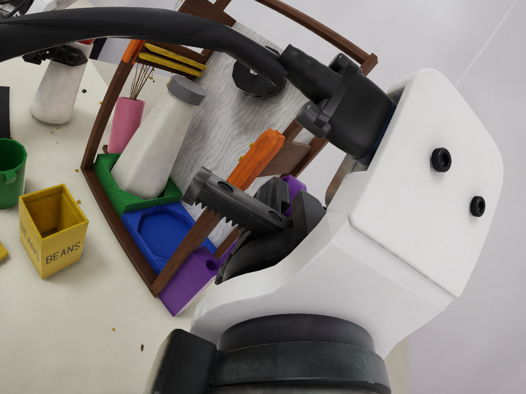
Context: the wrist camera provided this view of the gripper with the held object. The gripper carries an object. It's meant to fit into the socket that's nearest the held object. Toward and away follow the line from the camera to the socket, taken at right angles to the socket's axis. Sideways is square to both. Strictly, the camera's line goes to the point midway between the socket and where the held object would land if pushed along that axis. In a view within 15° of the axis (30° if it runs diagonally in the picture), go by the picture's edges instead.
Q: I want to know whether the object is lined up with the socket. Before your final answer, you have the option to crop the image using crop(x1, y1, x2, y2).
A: crop(160, 220, 260, 320)
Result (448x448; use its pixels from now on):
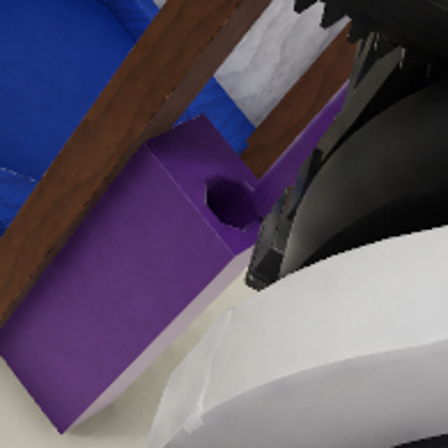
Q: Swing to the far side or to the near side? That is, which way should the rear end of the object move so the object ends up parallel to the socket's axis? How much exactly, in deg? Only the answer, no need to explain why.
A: Far side, 13°
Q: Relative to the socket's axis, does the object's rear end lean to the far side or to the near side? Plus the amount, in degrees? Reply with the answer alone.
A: Near side, 13°
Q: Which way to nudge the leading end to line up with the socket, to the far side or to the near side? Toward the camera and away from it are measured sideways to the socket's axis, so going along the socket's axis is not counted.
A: Near side
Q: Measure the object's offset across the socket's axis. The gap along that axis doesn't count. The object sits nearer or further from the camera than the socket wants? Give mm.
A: Further, 2.8 mm.
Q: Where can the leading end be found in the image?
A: (268, 205)
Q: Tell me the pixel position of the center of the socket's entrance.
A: (234, 200)
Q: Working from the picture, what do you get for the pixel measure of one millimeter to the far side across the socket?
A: 3.3
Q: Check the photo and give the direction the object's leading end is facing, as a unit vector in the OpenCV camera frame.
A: [-0.51, 0.61, 0.60]
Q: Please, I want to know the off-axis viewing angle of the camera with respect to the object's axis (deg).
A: 35°
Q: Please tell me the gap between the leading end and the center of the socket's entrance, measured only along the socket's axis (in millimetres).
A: 2.8 mm
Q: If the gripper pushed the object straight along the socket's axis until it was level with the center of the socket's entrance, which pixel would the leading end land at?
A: (261, 213)
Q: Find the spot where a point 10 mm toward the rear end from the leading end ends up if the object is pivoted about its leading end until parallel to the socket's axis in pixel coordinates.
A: (293, 178)
